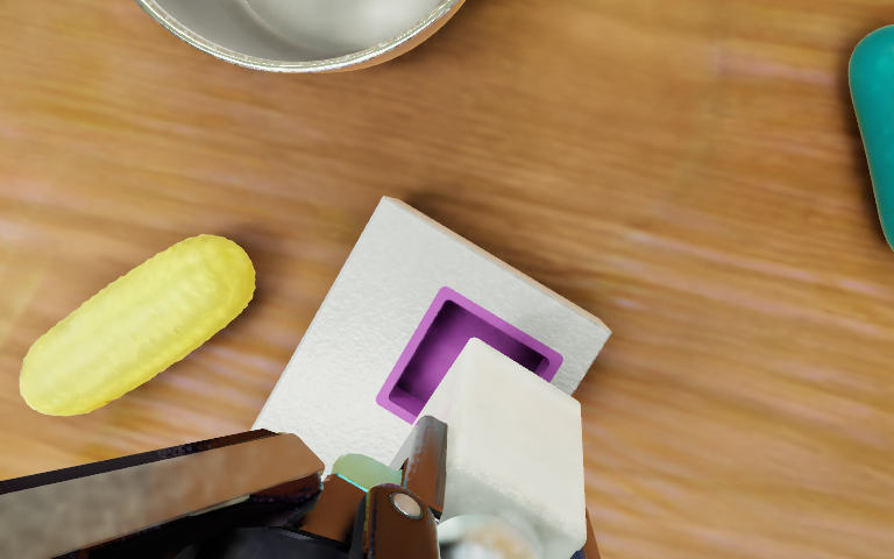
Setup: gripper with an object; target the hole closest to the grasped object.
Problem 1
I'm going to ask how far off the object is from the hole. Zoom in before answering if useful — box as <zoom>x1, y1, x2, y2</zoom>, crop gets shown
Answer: <zoom>330, 159, 730, 559</zoom>
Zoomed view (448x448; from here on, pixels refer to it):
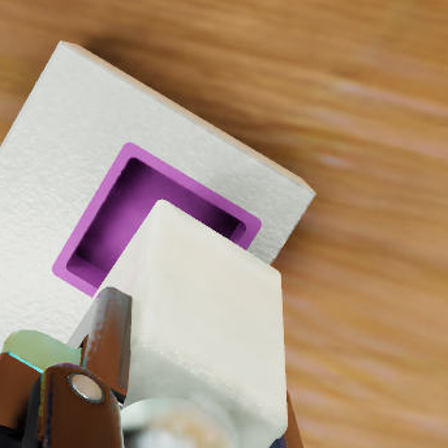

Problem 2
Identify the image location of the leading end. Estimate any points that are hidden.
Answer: (182, 289)

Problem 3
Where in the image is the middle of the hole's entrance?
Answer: (154, 247)

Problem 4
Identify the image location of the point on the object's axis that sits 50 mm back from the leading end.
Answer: (171, 418)

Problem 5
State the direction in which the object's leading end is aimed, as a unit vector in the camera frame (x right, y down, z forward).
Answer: [0.11, -0.24, 0.96]

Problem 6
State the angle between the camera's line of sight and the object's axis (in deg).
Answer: 26 degrees

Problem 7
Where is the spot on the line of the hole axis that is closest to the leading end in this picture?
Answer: (150, 263)

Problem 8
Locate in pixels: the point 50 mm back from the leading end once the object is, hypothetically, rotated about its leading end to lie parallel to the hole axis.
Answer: (176, 378)

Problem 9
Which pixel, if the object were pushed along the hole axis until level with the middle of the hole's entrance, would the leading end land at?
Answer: (183, 271)

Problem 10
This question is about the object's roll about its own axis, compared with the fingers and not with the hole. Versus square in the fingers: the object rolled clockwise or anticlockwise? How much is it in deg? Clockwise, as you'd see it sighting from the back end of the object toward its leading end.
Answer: clockwise, 1 degree

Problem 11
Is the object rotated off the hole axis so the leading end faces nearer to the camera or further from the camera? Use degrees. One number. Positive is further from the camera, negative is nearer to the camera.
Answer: -9

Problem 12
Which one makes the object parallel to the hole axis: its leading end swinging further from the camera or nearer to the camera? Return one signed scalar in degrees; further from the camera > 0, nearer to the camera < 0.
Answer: 9

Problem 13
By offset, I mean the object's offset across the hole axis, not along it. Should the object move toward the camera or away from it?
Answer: toward

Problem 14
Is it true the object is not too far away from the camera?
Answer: No

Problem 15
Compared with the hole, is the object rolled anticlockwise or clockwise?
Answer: clockwise
